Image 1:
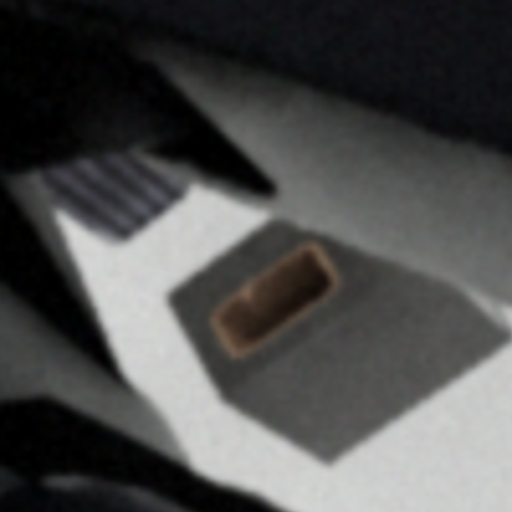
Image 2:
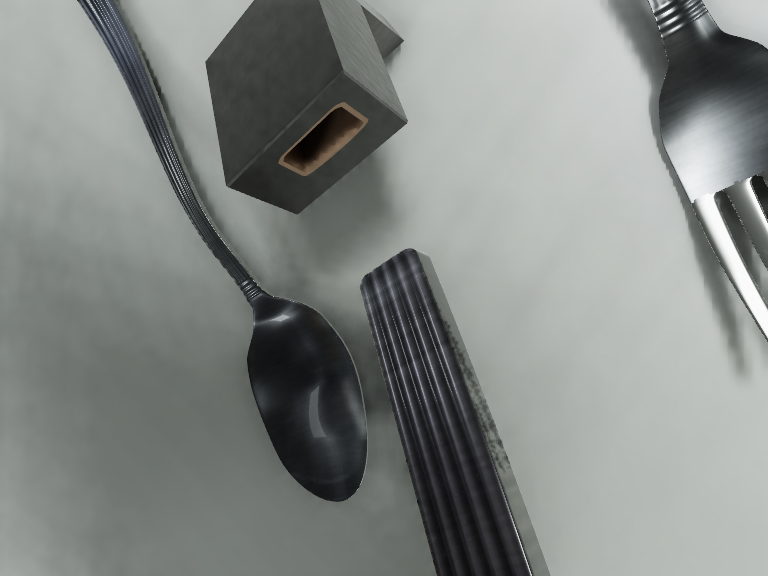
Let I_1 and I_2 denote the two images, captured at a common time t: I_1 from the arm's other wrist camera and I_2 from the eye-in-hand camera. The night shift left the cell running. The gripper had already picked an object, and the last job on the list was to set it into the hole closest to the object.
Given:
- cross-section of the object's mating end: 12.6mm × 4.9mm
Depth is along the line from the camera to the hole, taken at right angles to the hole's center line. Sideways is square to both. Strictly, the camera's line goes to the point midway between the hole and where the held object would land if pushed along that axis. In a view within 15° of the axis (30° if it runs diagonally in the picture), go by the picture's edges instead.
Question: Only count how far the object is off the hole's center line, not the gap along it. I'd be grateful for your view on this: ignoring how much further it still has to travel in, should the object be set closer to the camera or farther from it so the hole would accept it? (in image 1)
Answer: closer

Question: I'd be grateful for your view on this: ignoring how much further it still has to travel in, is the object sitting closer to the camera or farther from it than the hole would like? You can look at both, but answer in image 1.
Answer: farther

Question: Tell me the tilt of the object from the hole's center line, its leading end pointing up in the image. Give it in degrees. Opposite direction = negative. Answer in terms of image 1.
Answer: -1
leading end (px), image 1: (148, 205)
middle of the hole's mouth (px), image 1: (273, 300)
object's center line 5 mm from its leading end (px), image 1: (127, 189)
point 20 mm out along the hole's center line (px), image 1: (200, 246)
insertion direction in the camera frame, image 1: [0.54, 0.38, 0.75]
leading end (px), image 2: (391, 265)
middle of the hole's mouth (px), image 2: (322, 142)
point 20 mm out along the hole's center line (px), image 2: (351, 239)
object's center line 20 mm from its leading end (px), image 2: (431, 390)
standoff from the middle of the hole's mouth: 24.2 mm
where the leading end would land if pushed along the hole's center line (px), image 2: (353, 149)
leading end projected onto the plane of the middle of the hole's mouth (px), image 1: (239, 272)

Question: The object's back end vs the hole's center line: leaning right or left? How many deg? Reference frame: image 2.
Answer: left, 1°
